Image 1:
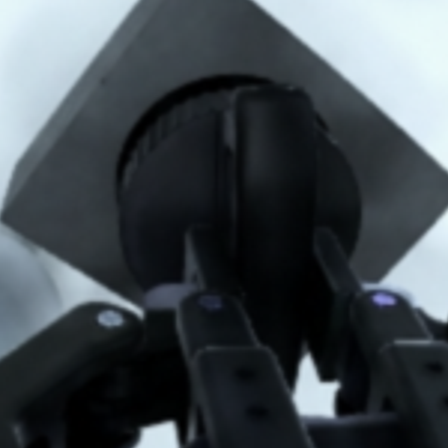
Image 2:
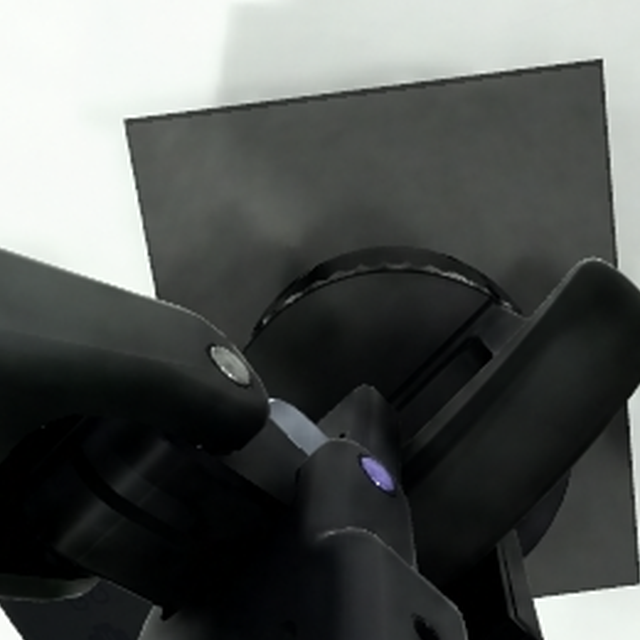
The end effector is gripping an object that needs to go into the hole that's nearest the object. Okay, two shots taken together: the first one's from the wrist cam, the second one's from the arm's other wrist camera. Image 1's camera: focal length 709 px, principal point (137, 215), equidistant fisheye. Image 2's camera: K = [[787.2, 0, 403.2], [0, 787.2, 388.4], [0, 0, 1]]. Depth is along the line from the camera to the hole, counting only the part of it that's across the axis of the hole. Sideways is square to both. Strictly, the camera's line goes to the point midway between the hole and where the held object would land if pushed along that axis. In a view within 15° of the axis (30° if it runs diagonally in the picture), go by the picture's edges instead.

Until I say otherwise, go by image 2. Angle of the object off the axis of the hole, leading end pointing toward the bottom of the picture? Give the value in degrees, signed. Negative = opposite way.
-3

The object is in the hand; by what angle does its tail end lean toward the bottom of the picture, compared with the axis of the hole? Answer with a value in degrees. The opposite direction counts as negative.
3

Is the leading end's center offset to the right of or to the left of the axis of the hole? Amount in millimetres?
0 mm
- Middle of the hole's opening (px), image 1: (229, 184)
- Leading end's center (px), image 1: (232, 196)
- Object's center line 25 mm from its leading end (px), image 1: (244, 231)
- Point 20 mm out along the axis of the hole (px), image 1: (239, 211)
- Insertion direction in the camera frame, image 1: [-0.04, -0.44, 0.90]
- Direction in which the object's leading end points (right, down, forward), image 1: [-0.01, -0.41, 0.91]
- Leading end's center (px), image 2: (394, 419)
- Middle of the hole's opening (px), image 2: (393, 405)
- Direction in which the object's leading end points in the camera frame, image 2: [-0.03, -0.23, 0.97]
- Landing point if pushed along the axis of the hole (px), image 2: (393, 408)
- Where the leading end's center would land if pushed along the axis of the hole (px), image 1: (227, 182)

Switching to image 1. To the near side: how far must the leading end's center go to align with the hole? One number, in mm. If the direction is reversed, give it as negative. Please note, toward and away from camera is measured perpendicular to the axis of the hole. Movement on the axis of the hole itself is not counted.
-1

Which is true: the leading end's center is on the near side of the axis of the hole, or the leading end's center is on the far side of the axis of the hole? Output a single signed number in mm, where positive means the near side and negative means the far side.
1
